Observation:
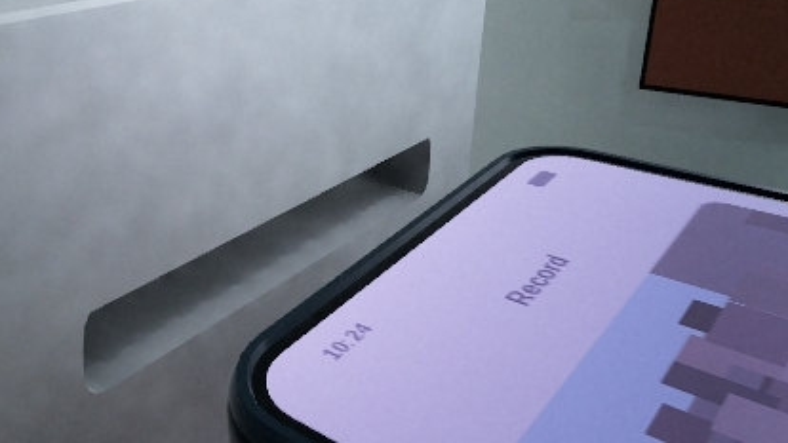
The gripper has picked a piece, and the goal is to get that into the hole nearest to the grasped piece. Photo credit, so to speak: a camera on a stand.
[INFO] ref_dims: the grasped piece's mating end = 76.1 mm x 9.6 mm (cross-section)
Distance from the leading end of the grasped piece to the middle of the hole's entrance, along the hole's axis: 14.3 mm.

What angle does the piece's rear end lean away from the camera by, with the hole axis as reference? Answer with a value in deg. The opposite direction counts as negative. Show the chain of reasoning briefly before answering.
If it were straight, the piece would be seen about 65° from end-on
It's seen about 63° from end-on
Its rear end leans 65 - 63 = 2° toward the camera, so its leading end points away from the camera
Answer: -2
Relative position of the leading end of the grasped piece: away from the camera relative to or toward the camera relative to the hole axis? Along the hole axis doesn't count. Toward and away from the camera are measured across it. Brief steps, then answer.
Leading end at (390, 258), hole at (297, 239)
Gap along the axis ≈ 14.3 mm
Pushed straight in, it lands at (298, 225)
Its miss has a component of 3.4 px toward the camera
Scale that way ≈ 3.78 px/mm
Offset = 3.4 / 3.78 = 0.9 mm
Answer: Toward
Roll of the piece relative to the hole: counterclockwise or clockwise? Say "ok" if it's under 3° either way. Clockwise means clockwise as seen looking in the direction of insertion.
Counterclockwise
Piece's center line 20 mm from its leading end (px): (550, 315)
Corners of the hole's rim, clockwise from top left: (81, 317), (432, 135), (427, 193), (85, 403)
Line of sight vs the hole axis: 59°
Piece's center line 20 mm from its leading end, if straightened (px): (552, 316)
